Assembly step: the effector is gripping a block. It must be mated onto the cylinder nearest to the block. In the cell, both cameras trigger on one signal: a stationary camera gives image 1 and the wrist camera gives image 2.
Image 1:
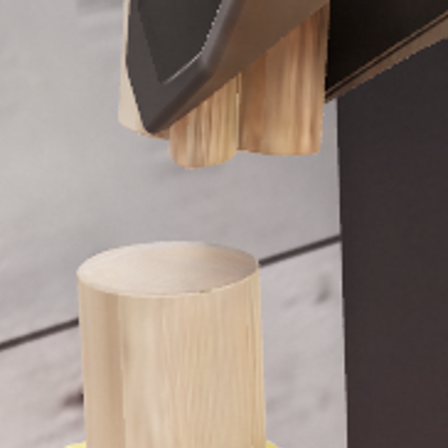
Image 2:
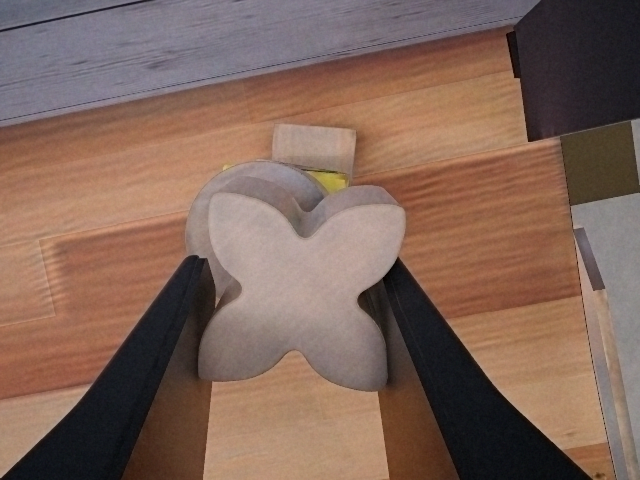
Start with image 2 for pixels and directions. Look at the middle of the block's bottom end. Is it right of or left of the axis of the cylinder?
right
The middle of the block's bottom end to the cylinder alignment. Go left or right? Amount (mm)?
left, 9.2 mm
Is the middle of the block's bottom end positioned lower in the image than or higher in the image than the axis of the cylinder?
lower
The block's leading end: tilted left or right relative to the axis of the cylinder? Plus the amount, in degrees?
left, 3°
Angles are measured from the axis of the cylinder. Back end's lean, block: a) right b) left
a
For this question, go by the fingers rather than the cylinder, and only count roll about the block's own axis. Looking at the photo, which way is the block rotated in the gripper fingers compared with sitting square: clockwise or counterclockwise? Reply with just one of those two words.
clockwise
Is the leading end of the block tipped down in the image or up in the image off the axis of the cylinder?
up
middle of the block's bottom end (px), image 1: [218, 138]
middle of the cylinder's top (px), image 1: [168, 267]
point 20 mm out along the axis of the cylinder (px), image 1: [162, 142]
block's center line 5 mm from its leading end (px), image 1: [220, 107]
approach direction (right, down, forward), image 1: [0.04, 0.95, 0.32]
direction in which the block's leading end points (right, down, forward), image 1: [-0.05, 0.93, 0.37]
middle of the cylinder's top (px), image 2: [260, 237]
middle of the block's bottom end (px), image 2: [302, 256]
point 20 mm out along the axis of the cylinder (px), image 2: [243, 247]
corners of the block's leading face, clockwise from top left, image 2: [228, 174], [387, 186], [374, 336], [220, 325]
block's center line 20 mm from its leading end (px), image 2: [300, 286]
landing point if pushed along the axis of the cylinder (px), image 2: [310, 245]
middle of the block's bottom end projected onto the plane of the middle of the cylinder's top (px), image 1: [223, 258]
